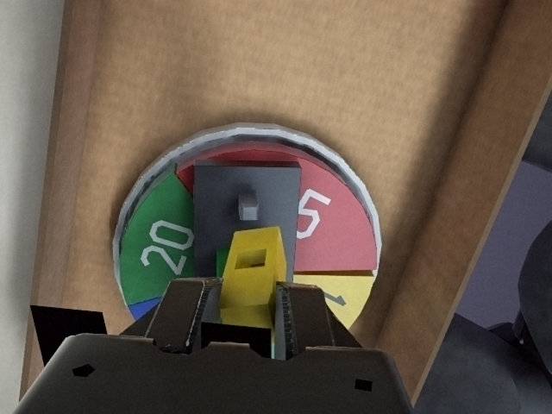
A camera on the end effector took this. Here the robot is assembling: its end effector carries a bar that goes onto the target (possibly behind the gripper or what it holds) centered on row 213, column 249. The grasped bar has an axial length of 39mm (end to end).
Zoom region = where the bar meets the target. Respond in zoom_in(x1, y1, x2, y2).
zoom_in(210, 180, 350, 320)
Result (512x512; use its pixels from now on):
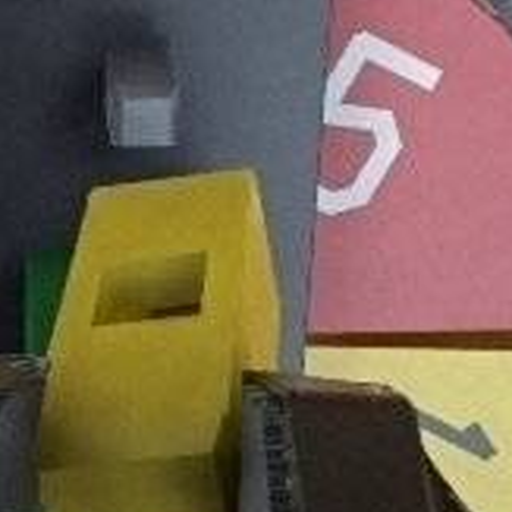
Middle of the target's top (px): x=145, y=122
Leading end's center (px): x=186, y=249
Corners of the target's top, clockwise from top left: x=117, y=95, x=176, y=95, x=174, y=150, x=115, y=150
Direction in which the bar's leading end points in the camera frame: [0.05, -0.42, 0.91]
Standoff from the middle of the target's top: 26.5 mm
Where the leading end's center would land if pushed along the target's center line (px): x=161, y=130
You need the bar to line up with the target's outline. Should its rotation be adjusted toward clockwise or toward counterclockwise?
It should be adjusted toward clockwise.
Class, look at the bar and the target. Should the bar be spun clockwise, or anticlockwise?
clockwise
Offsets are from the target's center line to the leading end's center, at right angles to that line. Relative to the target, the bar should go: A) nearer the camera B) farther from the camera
A
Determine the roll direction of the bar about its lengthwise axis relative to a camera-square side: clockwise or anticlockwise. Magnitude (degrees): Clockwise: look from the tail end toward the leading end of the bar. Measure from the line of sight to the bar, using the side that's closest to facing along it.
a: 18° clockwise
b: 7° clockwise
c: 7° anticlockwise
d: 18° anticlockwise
d
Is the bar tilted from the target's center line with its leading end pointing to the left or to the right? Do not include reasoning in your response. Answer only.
Right
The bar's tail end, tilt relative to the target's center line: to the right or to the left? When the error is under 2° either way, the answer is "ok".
Left
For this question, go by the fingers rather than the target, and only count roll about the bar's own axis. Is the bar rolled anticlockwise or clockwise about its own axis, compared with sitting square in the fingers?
Anticlockwise
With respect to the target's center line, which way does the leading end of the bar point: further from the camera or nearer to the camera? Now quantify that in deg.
Nearer, 1°
